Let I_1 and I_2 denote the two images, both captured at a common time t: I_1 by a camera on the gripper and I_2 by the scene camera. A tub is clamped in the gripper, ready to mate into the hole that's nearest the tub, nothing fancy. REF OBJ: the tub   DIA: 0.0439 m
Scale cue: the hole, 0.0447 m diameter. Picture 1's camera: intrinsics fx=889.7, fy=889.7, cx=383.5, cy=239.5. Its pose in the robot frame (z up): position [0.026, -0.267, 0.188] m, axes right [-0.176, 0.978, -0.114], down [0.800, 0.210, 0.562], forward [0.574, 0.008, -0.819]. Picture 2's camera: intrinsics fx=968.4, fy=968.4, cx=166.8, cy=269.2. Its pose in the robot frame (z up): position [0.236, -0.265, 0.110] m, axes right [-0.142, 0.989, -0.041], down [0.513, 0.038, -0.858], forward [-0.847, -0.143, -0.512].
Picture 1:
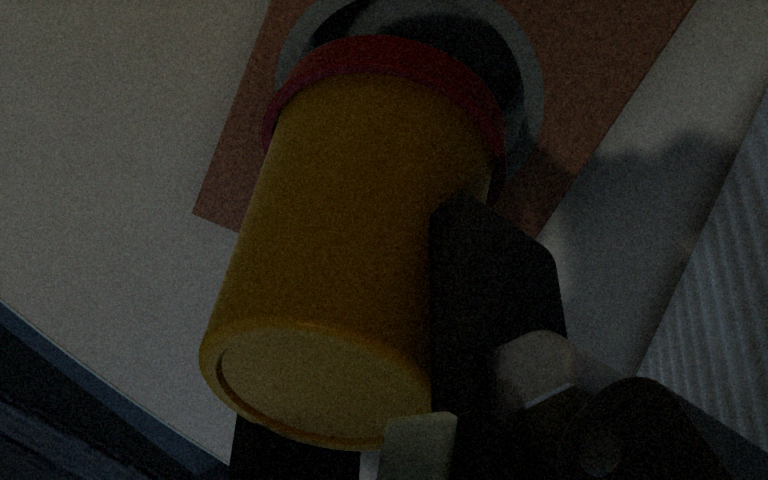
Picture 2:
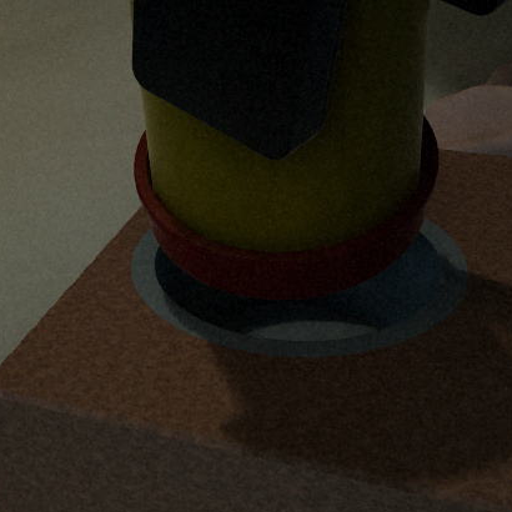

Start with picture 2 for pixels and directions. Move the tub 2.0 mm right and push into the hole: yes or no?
No. Swing the tub's back end 2 degrees right and 17 degrees away from the camera, pivoting on its leading end. Then make that move, and guide it straight in.
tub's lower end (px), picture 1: (391, 125)
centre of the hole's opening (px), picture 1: (407, 104)
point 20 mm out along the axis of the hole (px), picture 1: (396, 154)
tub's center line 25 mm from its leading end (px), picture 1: (363, 227)
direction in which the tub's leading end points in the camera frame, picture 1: [0.19, -0.76, 0.62]
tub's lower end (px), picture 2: (284, 199)
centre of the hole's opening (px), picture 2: (296, 259)
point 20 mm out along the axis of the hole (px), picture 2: (299, 141)
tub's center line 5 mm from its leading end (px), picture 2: (283, 174)
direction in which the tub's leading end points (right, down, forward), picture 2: [0.11, 0.67, 0.73]
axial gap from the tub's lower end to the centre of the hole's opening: 10.4 mm
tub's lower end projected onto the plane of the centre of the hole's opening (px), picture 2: (283, 257)
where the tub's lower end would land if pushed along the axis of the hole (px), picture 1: (397, 100)
